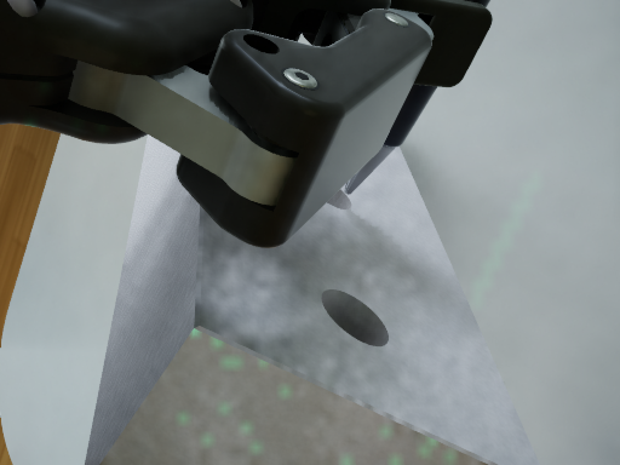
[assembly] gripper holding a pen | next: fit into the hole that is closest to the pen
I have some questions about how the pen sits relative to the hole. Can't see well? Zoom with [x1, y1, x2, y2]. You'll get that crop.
[270, 150, 400, 280]
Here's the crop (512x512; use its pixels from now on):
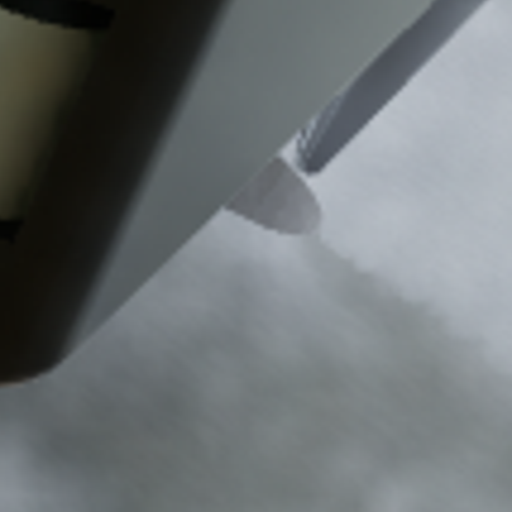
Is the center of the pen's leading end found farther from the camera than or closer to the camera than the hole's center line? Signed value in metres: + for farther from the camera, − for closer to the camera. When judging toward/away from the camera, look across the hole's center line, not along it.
-0.0040
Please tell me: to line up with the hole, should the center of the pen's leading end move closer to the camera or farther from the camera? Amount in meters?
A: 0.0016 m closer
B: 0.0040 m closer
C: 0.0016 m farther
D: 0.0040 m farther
D
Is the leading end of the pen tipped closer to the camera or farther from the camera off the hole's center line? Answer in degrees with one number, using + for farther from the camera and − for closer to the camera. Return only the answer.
6
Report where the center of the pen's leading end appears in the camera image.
(304,169)
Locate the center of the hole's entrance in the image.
(219,155)
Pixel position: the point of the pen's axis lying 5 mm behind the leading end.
(337,113)
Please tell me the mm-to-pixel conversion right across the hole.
13.8
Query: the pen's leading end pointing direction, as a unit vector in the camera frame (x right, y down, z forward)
[-0.45, 0.77, 0.45]
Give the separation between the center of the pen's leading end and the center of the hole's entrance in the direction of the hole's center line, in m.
0.0042
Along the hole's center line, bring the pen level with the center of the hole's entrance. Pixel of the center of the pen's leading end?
(271,214)
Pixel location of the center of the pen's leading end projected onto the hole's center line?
(251,110)
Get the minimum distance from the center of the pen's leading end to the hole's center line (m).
0.0068
